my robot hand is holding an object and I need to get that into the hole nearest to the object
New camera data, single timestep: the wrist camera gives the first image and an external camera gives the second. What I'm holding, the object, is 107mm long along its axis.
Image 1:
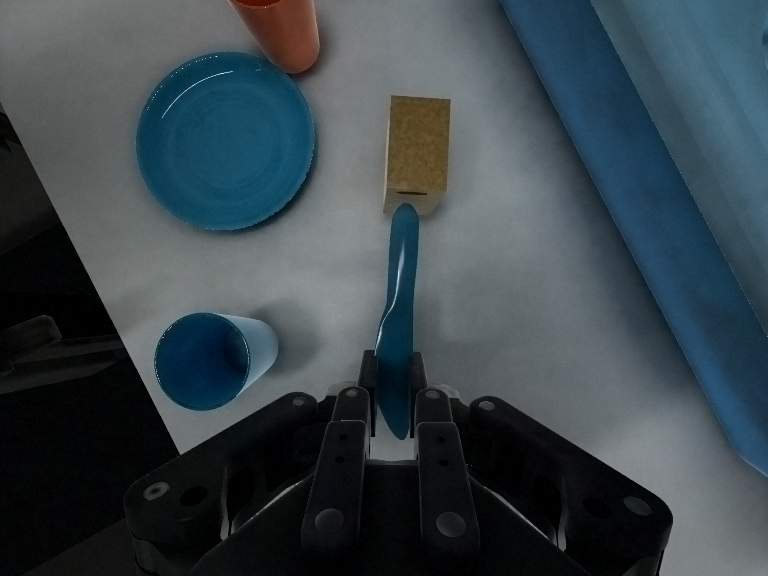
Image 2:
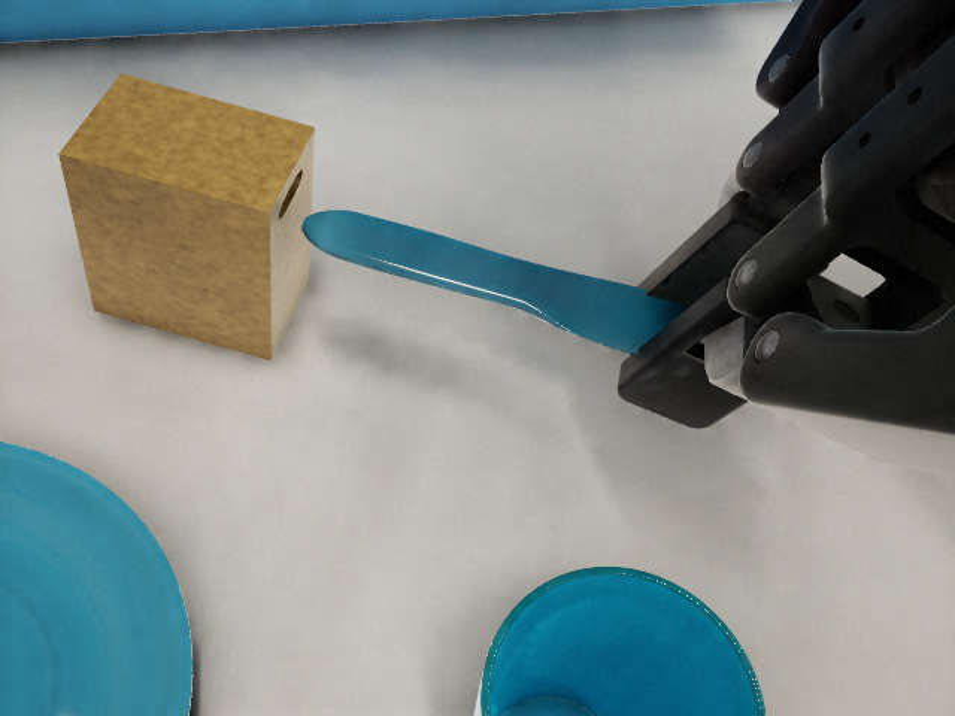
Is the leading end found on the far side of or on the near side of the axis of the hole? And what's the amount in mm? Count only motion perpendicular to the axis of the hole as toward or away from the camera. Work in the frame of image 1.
far side, 4.8 mm
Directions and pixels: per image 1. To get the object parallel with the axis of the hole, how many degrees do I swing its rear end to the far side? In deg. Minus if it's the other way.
1.2
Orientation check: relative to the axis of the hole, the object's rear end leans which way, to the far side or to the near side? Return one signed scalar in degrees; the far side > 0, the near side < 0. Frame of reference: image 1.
-1.2
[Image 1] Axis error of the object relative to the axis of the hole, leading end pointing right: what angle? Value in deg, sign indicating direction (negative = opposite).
0.5
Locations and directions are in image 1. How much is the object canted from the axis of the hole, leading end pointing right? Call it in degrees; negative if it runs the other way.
0.5
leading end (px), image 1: (406, 203)
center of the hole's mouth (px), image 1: (412, 193)
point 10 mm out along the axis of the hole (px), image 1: (411, 215)
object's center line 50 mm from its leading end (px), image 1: (400, 311)
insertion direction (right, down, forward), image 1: [0.05, -1.00, 0.04]
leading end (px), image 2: (304, 223)
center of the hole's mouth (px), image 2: (291, 193)
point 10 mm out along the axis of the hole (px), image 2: (339, 207)
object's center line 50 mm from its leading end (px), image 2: (543, 288)
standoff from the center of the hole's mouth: 3.6 mm
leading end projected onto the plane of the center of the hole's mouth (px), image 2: (287, 218)
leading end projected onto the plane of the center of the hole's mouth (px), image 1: (406, 196)
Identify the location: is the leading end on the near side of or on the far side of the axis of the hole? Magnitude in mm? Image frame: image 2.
far side, 2.2 mm
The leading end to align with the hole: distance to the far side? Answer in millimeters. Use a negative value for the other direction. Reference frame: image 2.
-2.2
